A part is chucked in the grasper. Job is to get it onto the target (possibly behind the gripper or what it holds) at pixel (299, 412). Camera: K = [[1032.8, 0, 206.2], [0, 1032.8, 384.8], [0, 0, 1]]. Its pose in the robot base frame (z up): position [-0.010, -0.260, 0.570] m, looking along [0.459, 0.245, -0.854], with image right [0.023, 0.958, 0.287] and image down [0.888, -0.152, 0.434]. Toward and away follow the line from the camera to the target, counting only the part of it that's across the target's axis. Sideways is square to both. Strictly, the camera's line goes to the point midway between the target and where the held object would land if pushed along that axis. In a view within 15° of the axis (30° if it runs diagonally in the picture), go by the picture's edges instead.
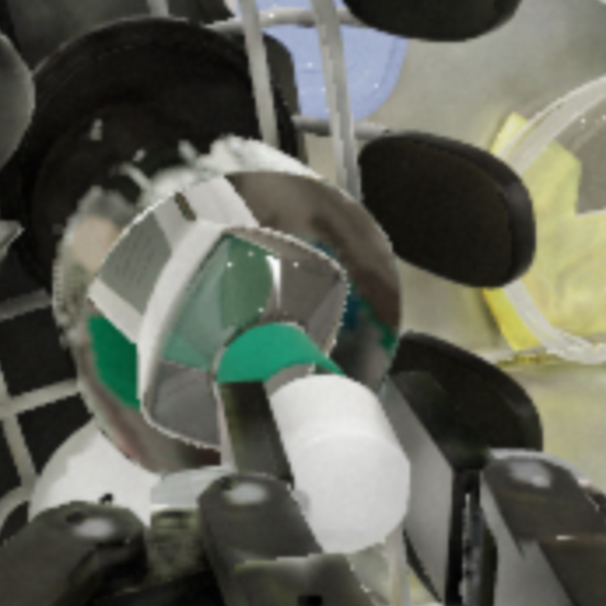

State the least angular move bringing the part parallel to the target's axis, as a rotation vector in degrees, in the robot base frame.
[-11, -1, 0]
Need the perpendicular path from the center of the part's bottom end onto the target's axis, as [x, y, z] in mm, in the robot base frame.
[-1.4, -0.8, 0.0]
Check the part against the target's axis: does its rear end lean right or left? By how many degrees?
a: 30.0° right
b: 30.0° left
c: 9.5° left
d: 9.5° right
c
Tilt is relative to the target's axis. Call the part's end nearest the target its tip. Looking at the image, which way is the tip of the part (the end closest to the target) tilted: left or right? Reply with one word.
right
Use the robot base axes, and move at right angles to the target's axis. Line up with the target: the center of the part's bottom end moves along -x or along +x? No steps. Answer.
-x
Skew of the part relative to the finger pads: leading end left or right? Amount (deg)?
left, 0.8°
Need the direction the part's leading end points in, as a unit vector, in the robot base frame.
[-0.02, 0.19, -0.98]
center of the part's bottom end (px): (317, 436)
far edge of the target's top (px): (328, 448)
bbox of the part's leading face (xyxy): [249, 374, 386, 493]
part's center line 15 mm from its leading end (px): (337, 485)
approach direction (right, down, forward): [-0.29, -0.43, 0.85]
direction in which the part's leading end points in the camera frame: [-0.10, -0.47, 0.88]
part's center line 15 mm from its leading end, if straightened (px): (354, 482)
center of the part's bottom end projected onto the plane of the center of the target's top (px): (303, 418)
